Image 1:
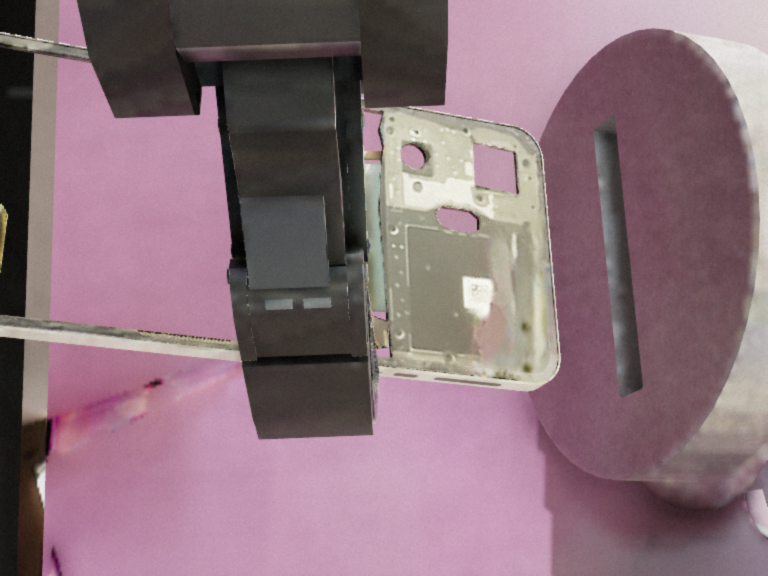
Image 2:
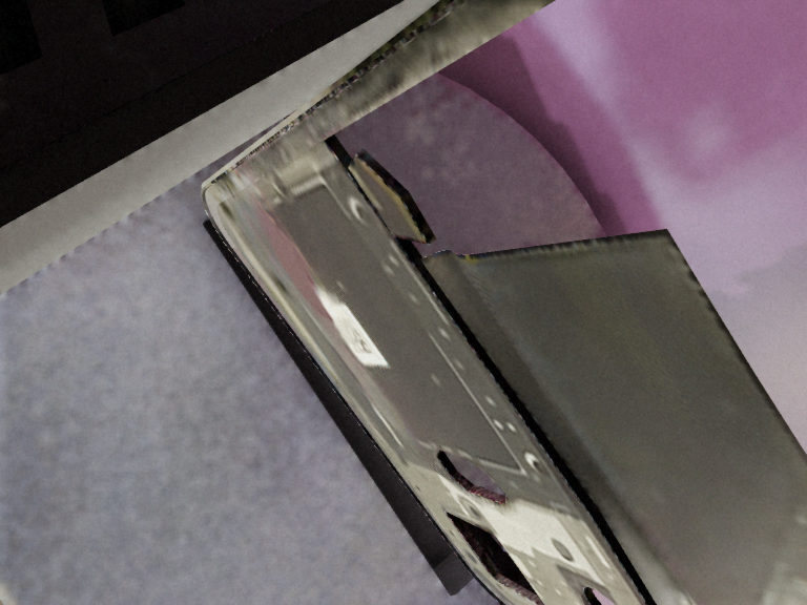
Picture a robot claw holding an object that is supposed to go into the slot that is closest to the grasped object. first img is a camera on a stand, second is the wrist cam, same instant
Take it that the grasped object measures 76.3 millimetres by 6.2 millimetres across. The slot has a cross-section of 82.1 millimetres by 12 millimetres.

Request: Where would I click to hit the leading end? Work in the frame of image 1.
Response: (546, 258)

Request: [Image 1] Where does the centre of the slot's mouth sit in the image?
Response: (617, 253)

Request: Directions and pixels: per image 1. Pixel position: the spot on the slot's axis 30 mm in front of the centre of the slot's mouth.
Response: (524, 243)

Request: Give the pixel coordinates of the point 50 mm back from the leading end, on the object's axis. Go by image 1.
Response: (378, 233)

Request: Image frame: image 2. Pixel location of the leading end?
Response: (366, 400)

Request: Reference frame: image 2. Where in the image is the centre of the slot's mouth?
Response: (358, 399)

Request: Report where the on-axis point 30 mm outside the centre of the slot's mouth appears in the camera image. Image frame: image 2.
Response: (430, 408)

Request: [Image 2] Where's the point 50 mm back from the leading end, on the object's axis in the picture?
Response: (572, 446)

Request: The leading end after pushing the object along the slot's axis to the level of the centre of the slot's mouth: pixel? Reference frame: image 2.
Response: (310, 392)

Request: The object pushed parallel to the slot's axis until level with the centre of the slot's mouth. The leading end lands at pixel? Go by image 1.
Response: (632, 266)

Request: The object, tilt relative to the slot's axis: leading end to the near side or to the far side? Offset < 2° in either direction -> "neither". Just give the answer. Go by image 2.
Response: neither

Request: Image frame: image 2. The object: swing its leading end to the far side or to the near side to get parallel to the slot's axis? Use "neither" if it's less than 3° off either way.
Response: neither

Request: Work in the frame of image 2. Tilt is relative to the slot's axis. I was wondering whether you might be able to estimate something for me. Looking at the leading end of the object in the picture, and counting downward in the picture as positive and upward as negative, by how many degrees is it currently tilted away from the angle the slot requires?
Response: -2°

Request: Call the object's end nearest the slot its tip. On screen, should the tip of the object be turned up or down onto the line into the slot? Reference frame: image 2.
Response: down

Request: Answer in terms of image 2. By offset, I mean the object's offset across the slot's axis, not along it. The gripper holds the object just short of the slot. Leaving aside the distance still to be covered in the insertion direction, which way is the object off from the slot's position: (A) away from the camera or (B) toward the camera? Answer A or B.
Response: B

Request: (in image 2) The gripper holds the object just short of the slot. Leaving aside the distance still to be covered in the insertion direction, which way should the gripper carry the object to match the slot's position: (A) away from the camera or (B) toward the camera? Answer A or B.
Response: A

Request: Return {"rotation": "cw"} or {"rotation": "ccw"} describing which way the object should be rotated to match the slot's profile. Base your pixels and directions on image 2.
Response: {"rotation": "cw"}

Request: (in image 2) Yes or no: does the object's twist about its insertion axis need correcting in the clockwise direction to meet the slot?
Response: Yes

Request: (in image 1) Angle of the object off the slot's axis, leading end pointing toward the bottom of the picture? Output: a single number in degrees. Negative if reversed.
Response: 2

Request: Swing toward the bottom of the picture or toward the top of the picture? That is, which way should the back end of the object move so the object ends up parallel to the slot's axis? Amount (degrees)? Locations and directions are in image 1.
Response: down, 2°
